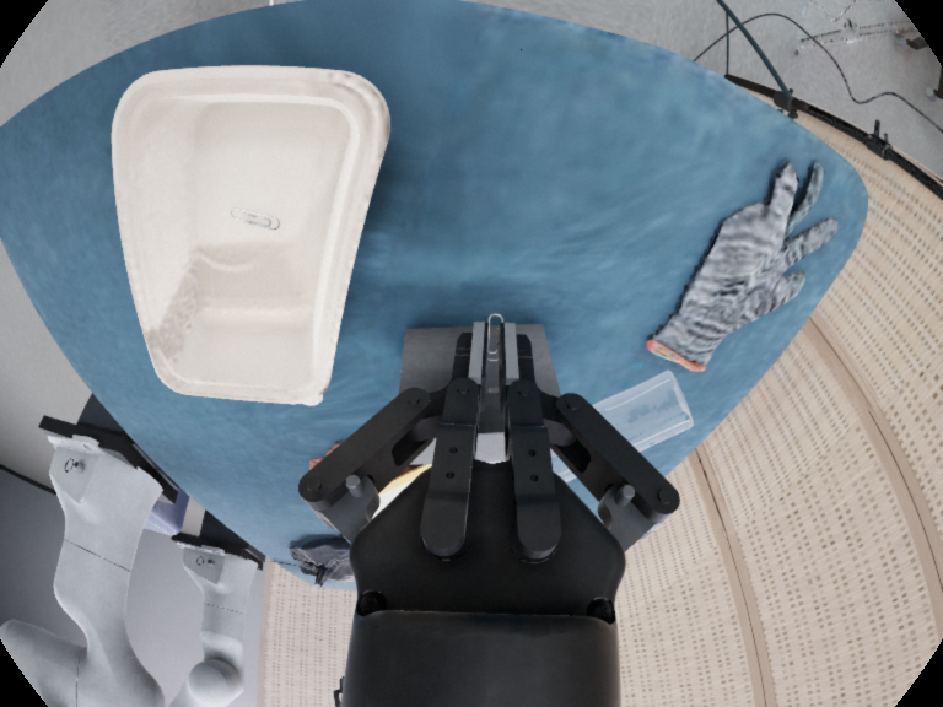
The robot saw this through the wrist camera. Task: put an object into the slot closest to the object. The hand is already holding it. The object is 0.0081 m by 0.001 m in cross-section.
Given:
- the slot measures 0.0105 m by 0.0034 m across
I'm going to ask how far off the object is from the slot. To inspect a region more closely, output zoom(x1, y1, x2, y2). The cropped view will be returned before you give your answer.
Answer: zoom(410, 280, 540, 410)
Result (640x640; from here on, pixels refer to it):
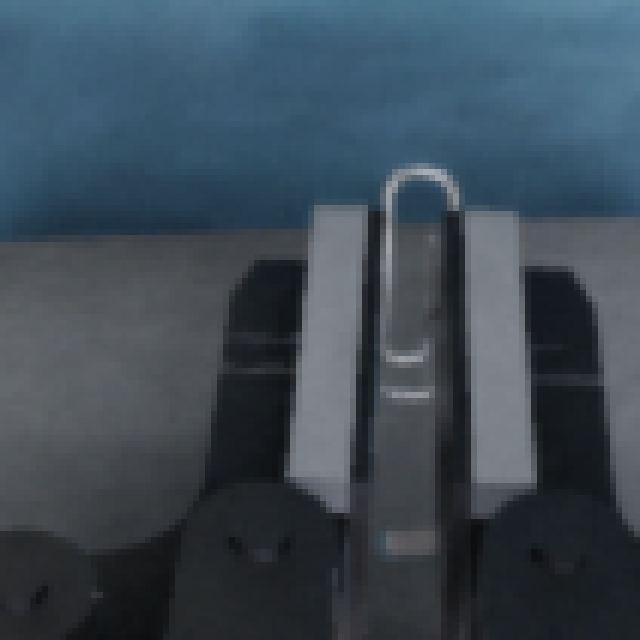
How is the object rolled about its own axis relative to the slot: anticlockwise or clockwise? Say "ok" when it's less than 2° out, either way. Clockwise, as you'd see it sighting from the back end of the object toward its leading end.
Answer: clockwise
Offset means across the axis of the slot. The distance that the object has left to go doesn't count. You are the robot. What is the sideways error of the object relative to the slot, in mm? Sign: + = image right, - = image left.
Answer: -4 mm
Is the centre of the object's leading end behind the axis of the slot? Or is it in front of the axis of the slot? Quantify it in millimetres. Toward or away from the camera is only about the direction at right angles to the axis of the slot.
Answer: behind, 2 mm
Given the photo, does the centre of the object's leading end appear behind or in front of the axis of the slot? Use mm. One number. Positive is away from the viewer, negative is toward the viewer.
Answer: 2
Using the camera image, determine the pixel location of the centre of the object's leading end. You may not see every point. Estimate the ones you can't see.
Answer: x=405, y=398
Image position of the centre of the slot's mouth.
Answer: x=432, y=542
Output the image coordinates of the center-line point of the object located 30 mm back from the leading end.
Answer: x=418, y=166
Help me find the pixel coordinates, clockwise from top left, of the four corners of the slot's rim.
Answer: x=384, y=532, x=477, y=527, x=481, y=552, x=386, y=556
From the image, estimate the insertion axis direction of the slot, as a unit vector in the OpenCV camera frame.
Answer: [0.00, 0.69, 0.73]
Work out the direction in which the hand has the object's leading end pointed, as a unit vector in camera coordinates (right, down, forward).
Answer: [0.00, 0.72, 0.69]
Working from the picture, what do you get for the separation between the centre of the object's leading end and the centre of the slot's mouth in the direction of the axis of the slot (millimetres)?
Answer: 21 mm
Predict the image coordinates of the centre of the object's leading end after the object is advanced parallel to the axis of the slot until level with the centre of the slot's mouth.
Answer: x=398, y=526
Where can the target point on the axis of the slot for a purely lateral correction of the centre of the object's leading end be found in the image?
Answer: x=442, y=414
